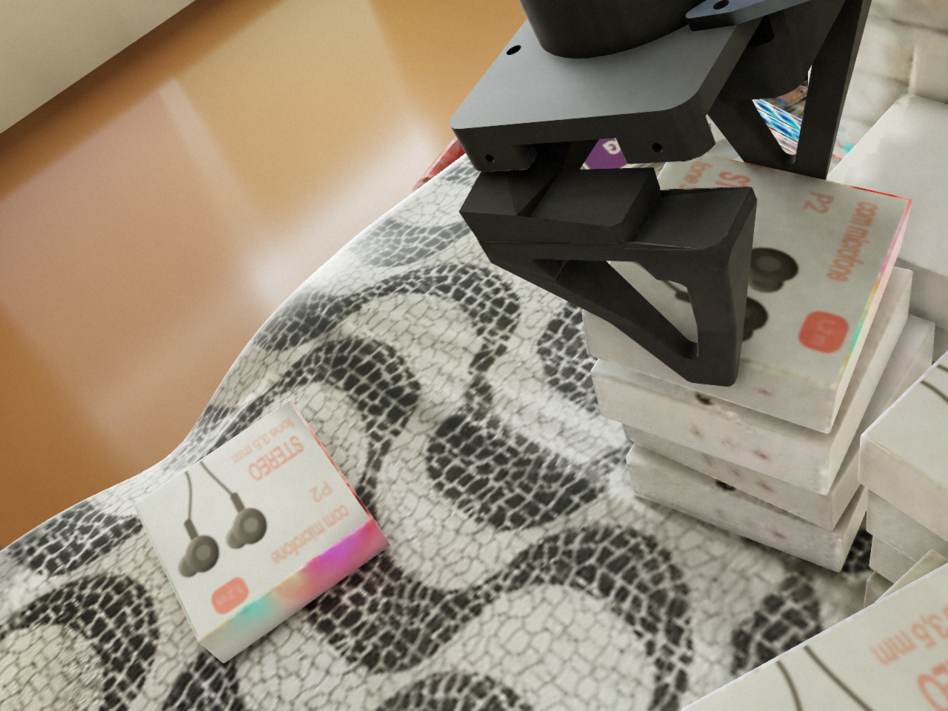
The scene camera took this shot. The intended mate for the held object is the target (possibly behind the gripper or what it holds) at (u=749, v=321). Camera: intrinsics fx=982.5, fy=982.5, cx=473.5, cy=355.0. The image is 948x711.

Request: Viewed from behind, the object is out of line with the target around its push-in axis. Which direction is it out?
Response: Counterclockwise
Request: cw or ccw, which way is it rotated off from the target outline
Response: ccw
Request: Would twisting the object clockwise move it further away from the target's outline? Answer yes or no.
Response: No
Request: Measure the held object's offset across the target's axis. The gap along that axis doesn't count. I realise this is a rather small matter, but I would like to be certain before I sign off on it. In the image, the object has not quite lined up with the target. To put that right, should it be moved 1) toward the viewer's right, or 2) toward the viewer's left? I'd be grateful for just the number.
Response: 1
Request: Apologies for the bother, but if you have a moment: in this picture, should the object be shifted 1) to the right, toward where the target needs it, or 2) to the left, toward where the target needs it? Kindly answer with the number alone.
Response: 1
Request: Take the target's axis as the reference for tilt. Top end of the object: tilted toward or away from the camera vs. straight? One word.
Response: toward
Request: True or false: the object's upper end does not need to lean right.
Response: true
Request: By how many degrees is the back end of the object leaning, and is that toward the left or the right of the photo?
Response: 5.0°, toward the right.
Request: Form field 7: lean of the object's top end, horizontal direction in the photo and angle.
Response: Right, 5.0°
